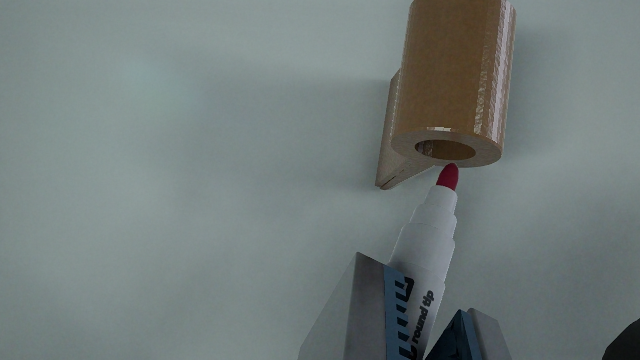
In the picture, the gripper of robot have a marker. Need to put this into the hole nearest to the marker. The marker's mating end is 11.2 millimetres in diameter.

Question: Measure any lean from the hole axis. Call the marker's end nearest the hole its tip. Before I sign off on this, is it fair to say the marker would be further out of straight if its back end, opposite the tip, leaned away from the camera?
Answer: No

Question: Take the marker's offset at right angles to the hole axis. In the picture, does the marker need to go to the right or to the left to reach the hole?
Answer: It needs to go to the left.

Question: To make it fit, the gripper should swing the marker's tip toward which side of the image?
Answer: Left
